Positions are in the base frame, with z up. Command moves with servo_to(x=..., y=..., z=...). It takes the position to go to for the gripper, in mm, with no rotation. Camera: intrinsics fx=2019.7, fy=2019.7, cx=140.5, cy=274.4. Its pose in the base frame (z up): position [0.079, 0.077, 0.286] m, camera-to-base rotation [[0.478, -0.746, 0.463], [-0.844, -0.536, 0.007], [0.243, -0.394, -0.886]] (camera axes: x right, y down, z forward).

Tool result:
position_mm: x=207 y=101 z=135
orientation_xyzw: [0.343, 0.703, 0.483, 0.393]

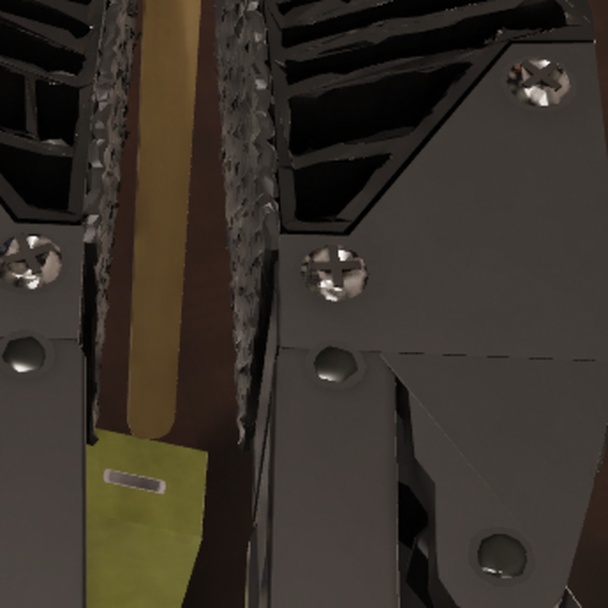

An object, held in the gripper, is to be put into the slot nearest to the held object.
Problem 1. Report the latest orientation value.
[0.343, 0.703, 0.483, 0.393]
